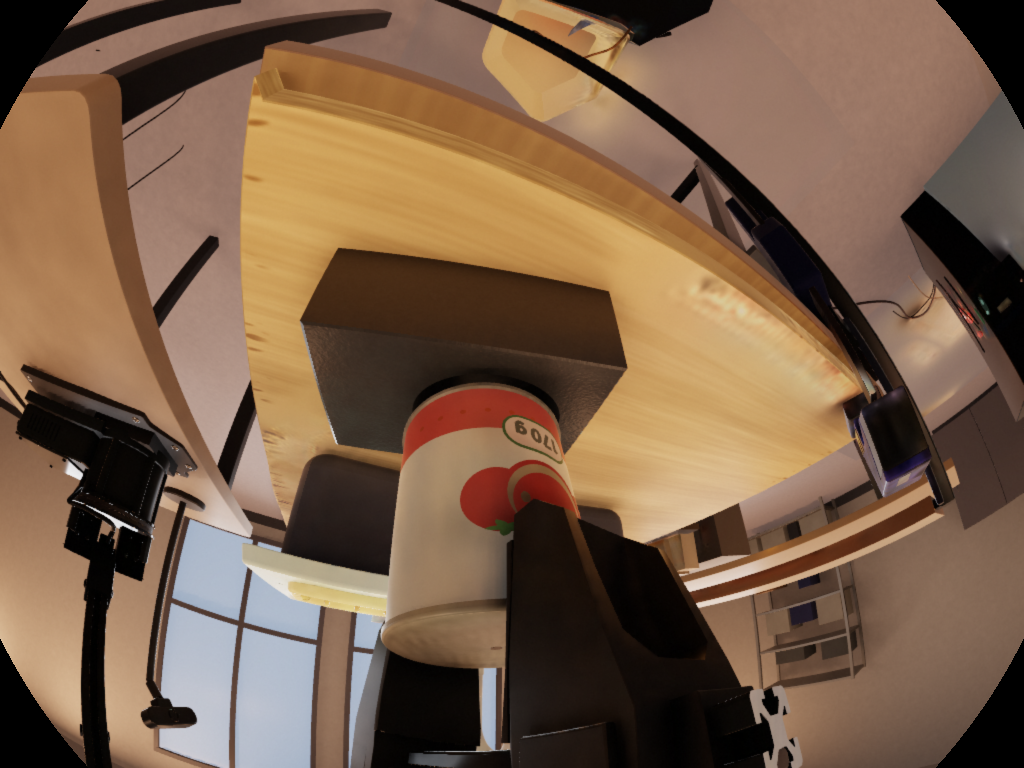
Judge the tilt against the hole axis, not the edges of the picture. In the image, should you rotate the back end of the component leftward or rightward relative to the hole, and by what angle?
Leftward, 4.4°
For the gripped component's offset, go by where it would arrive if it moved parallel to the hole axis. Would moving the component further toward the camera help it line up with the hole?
No
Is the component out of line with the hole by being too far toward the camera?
Yes
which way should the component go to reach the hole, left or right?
right
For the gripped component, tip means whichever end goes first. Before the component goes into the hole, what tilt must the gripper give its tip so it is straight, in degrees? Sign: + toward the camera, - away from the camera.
+16.6°
